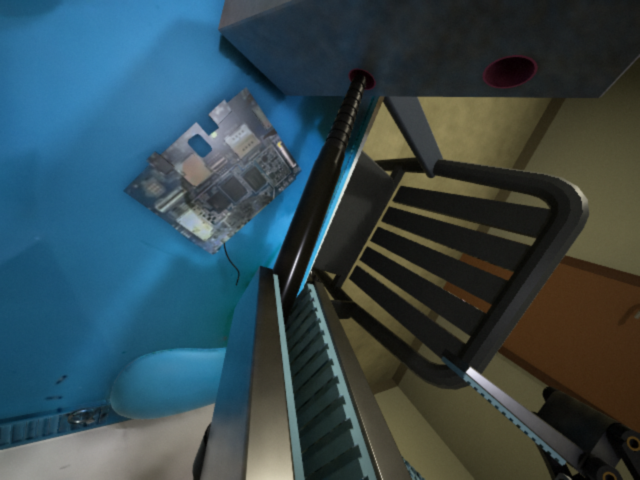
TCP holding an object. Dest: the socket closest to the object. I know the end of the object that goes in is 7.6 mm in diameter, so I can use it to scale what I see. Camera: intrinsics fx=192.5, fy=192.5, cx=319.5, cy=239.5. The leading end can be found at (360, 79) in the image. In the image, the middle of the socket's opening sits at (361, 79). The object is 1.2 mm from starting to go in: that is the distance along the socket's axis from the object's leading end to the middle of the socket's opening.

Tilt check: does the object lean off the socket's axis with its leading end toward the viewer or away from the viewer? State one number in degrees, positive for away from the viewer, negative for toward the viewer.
15
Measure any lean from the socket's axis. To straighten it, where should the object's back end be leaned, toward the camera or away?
It should be leaned away from the camera.
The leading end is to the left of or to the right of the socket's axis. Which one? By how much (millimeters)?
Left, 1 mm
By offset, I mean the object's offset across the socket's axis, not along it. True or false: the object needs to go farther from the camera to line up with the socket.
True
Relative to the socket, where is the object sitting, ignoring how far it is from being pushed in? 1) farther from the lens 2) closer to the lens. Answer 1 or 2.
2
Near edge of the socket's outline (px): (365, 71)
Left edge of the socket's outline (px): (349, 74)
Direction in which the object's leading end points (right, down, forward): [0.34, -0.94, 0.08]
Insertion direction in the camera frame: [0.37, -0.91, -0.19]
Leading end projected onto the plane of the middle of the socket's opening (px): (361, 76)
